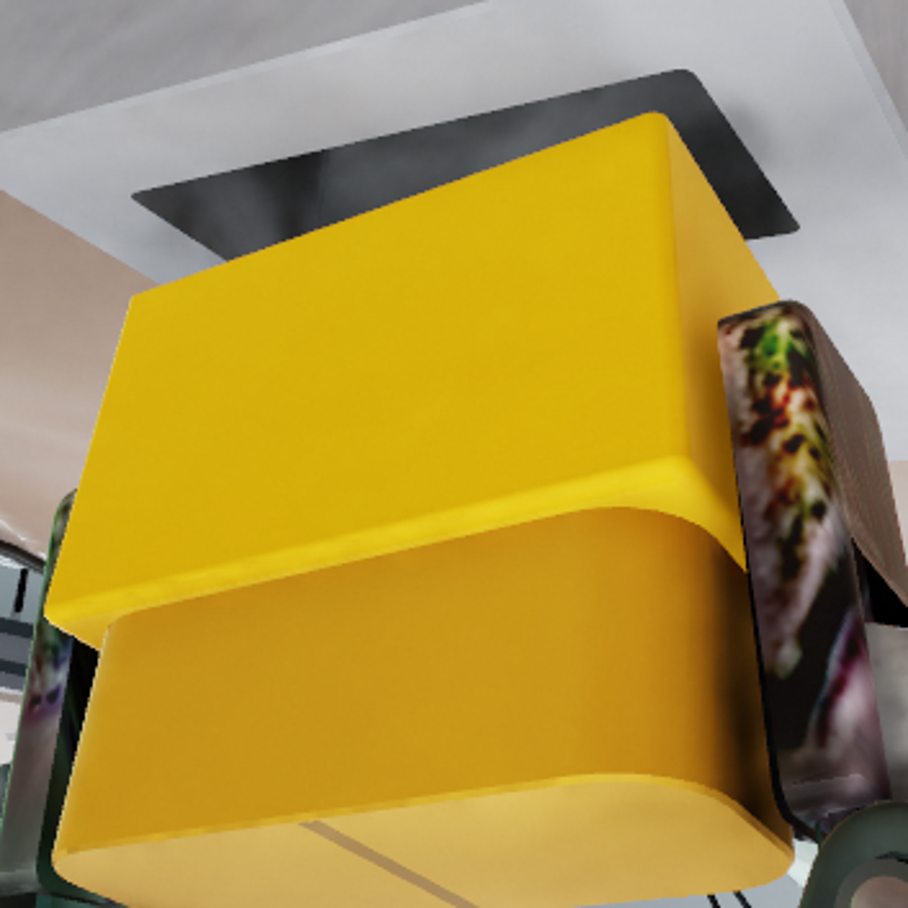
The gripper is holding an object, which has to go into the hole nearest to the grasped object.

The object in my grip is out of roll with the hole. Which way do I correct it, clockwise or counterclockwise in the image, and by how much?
Clockwise, by 2°.
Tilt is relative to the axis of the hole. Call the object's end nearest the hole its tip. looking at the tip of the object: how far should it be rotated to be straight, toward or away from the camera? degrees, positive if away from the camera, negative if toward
-14°
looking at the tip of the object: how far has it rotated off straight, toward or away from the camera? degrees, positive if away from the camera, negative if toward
+14°
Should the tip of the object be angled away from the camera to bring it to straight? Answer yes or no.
no
